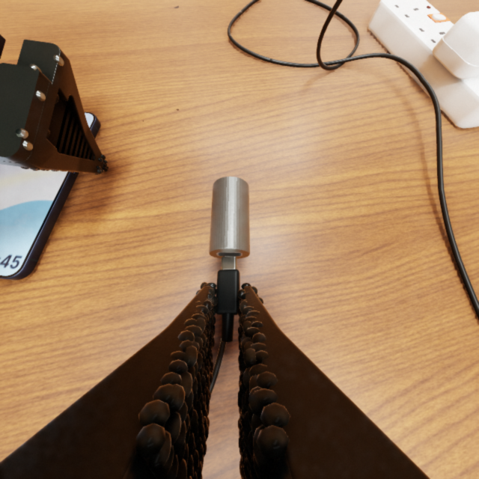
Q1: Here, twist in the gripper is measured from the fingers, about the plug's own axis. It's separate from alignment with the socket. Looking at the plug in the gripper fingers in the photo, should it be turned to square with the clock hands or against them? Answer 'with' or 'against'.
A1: with
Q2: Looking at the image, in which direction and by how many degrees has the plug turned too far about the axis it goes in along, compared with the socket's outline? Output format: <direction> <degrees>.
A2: counterclockwise 9.4
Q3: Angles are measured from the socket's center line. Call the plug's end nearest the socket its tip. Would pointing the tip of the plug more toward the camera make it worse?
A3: No
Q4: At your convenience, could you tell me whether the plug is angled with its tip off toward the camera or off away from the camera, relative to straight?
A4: Away
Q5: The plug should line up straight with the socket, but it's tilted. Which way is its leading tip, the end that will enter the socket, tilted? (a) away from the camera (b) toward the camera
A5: a
